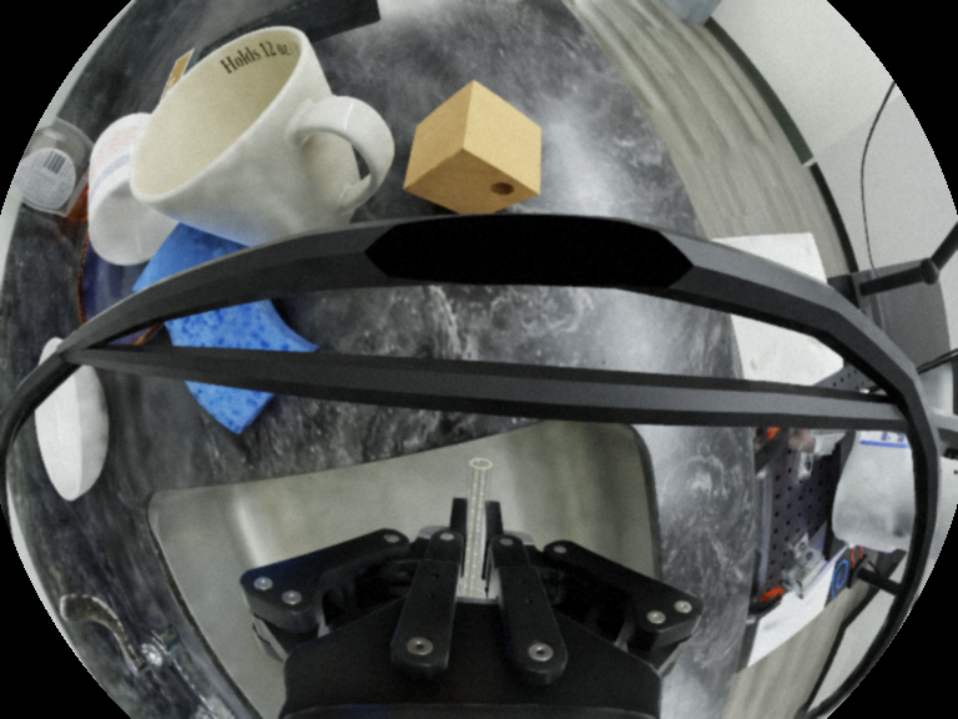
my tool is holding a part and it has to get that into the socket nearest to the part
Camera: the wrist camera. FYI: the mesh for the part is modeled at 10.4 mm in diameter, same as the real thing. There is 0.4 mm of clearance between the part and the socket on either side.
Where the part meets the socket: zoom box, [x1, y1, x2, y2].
[270, 80, 740, 550]
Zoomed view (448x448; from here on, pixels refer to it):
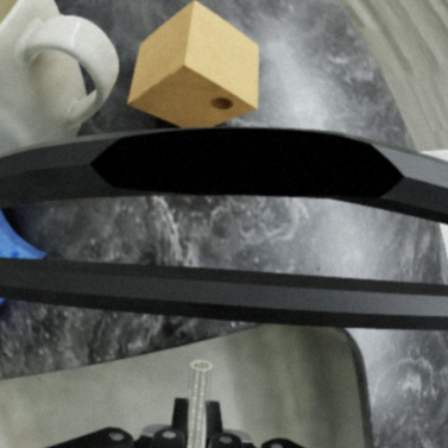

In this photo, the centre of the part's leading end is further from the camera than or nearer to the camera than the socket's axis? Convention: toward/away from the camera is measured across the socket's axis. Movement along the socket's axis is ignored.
further

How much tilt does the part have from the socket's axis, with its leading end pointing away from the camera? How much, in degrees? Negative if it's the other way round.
-14.0

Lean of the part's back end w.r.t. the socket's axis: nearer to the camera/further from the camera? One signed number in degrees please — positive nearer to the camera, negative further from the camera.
-14.0

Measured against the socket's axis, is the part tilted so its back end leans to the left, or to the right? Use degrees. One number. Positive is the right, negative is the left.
-0.3

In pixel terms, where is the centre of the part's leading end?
(201,364)

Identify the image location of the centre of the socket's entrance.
(221,103)

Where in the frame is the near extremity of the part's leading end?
(200,370)

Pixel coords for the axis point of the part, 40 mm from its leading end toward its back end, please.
(194,432)

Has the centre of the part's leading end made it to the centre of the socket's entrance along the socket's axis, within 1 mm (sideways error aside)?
no

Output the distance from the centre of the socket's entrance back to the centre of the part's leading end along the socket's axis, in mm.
124.8 mm

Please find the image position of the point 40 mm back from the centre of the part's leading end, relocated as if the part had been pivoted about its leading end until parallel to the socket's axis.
(194,442)

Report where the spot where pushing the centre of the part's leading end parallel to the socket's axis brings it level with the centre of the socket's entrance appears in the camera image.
(222,108)
